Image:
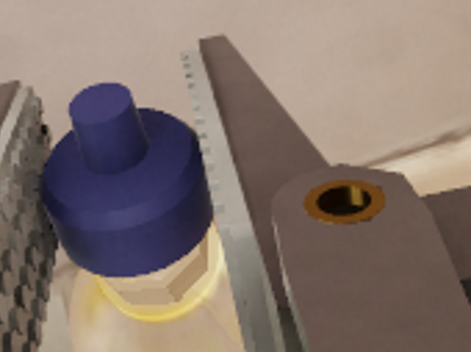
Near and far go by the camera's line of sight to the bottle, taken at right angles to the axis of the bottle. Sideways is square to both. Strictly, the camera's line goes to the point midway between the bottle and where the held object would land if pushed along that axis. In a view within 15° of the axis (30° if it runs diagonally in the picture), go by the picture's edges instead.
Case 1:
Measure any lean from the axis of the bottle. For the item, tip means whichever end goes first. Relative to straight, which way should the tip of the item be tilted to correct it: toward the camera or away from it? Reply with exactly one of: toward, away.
away

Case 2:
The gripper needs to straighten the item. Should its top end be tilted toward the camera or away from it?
toward

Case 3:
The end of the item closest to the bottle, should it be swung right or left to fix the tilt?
It should be swung right.

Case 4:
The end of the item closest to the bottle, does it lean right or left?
It leans left.

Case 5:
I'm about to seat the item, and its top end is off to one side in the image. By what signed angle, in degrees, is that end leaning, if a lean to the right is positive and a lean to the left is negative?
9°
